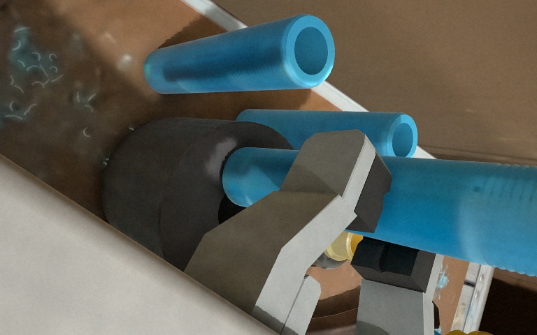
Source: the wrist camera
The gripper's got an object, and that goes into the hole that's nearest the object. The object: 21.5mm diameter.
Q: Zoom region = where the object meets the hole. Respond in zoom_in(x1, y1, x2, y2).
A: zoom_in(80, 45, 370, 335)
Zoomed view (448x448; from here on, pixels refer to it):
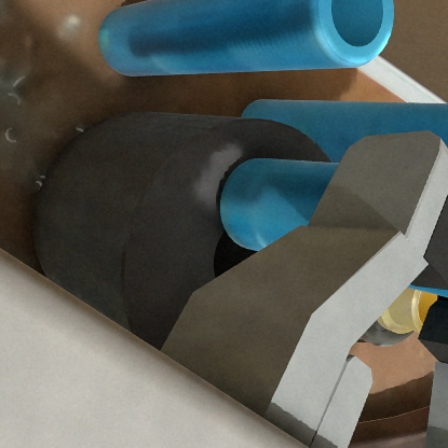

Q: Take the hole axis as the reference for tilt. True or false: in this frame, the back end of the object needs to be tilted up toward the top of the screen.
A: False

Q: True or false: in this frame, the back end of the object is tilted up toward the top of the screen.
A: True

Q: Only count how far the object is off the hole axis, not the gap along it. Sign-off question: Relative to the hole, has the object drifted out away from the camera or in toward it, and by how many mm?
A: In toward the camera, 6 mm

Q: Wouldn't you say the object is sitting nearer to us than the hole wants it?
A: Yes
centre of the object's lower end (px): (256, 203)
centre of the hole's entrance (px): (253, 257)
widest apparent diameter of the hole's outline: 93 px
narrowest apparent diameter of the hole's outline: 73 px
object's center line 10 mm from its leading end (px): (284, 207)
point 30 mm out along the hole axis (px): (336, 287)
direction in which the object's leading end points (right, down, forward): [-0.65, -0.08, 0.75]
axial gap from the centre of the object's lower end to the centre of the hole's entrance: 3 mm
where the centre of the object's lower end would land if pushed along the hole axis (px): (250, 202)
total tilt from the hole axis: 3.5°
